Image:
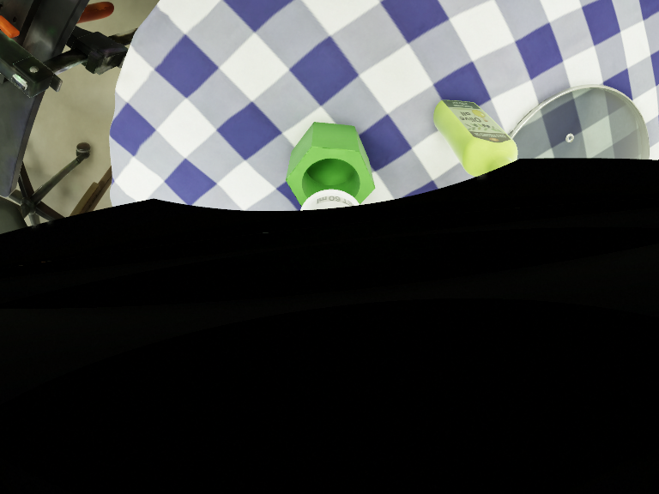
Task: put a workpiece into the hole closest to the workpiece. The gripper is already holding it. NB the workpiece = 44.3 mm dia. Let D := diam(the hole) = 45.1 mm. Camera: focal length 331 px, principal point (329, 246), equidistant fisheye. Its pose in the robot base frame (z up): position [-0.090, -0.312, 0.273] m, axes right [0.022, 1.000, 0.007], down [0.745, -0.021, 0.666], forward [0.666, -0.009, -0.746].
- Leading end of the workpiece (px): (331, 219)
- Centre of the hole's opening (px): (330, 184)
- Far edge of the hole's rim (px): (331, 208)
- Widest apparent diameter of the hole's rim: 58 px
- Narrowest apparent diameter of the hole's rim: 49 px
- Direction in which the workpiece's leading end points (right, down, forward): [-0.01, -0.49, 0.87]
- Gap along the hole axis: 39.0 mm
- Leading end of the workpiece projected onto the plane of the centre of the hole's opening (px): (330, 189)
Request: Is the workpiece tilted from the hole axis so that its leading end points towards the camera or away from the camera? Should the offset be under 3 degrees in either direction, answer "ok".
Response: Away
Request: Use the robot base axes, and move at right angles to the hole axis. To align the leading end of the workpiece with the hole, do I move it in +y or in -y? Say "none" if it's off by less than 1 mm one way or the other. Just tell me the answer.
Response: none
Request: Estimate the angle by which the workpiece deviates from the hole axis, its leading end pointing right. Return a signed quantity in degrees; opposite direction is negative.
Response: -0.3
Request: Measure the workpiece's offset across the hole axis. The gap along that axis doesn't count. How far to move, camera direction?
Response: 4.8 mm toward the camera.
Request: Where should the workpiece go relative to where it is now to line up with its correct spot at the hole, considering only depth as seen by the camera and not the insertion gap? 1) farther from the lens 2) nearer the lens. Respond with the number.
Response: 2
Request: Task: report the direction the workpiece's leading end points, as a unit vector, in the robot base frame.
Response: [0.22, -0.01, -0.98]
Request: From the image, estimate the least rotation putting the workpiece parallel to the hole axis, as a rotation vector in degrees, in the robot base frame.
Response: [0, 13, 0]
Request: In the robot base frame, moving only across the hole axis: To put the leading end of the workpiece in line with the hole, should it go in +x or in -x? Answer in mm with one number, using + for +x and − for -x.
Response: -4.8
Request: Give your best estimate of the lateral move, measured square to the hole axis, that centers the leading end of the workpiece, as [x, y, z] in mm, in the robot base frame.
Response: [-4.8, 0.3, 0.0]
